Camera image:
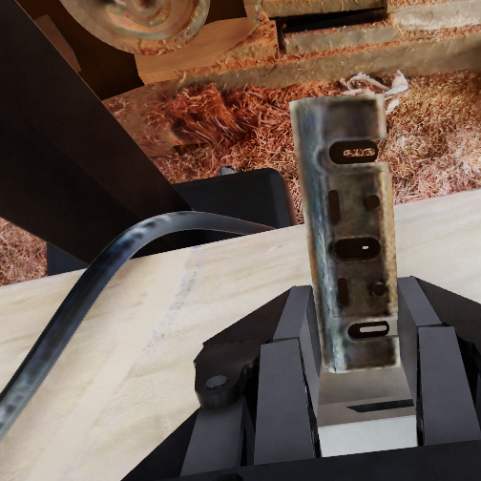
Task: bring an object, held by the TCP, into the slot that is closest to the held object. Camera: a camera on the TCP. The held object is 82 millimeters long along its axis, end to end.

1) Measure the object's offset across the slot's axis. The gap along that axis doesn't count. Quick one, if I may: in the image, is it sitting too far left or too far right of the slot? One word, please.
left
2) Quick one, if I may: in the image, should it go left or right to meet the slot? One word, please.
right
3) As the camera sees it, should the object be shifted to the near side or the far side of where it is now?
the far side
